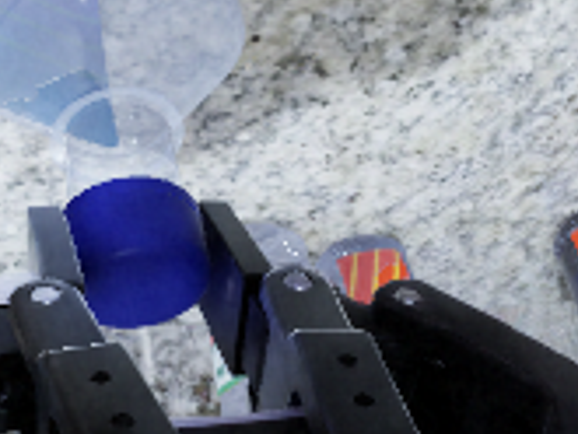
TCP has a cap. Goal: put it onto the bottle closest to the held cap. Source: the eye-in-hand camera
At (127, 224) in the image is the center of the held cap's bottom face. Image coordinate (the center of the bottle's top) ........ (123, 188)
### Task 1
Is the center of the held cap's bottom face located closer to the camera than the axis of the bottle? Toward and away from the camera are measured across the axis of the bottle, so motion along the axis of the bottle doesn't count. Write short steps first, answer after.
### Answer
Leading end at (127, 224), bottle at (123, 188)
Gap along the axis ≈ 8.2 mm
Pushed straight on, it lands at (123, 193)
Its miss has a component of 5.6 px farther from the camera
Scale that way ≈ 2.83 px/mm
Offset = 5.6 / 2.83 = 2.0 mm
Final answer: No

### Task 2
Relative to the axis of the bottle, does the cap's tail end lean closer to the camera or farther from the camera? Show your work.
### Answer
If it were straight, the cap would be seen about 54° from end-on
It's seen about 51° from end-on
Its tail end leans 54 - 51 = 3° closer to the camera, so its leading end points farther from the camera
Final answer: Closer
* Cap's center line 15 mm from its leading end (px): (137, 280)
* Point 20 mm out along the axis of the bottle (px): (134, 264)
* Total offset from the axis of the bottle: 2.0 mm
